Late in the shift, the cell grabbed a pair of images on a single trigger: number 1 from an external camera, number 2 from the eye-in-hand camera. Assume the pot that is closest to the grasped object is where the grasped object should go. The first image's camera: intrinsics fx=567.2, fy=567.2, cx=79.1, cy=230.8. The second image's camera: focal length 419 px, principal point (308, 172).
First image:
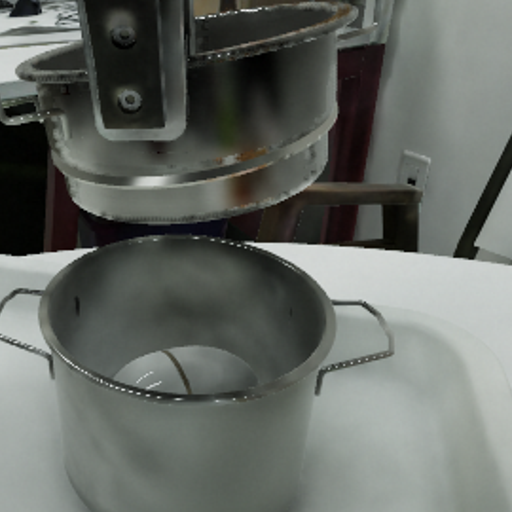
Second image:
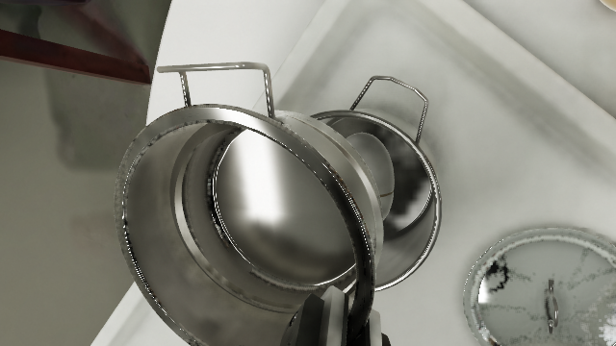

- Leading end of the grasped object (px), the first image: (192, 175)
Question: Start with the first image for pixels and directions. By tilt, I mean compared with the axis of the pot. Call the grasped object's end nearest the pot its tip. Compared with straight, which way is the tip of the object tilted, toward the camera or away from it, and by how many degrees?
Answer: Toward the camera, 2°
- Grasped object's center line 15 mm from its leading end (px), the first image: (187, 131)
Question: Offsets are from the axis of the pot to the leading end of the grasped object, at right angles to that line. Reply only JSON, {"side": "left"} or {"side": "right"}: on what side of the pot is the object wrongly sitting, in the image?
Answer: {"side": "right"}
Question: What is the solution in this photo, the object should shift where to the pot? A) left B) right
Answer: A
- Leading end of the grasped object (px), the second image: (288, 205)
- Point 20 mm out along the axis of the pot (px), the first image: (182, 246)
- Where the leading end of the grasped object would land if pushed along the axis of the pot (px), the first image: (189, 272)
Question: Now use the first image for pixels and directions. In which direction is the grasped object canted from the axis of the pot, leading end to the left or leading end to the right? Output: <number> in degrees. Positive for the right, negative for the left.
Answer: +7
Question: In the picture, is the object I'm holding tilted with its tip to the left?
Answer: No
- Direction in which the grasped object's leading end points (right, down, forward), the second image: [0.38, -0.30, 0.87]
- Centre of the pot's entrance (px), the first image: (181, 299)
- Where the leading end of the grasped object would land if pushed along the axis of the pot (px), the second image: (314, 184)
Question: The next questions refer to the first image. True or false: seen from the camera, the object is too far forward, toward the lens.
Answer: False
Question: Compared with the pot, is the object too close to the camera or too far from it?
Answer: Too far
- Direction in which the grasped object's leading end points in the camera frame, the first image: [0.19, 0.90, 0.40]
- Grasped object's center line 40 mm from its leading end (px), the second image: (239, 248)
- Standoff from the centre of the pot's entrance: 37.5 mm
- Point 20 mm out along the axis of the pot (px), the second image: (332, 218)
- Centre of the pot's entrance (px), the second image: (342, 206)
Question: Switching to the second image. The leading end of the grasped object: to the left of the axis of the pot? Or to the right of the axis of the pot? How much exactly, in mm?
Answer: Left, 14.6 mm
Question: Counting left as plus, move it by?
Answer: -14.6 mm
